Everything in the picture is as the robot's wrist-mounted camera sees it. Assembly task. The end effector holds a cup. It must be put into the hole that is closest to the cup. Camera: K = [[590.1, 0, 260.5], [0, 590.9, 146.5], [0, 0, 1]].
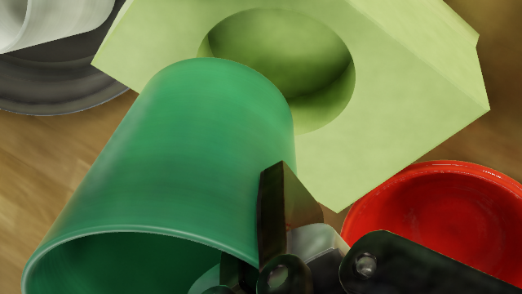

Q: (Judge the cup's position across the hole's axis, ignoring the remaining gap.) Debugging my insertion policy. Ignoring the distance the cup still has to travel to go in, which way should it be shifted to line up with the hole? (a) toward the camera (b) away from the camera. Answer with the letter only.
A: a
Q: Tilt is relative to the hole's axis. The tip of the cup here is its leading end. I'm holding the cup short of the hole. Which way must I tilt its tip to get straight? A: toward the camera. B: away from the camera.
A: A
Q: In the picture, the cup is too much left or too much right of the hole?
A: Too much left
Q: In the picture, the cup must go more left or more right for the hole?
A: More right
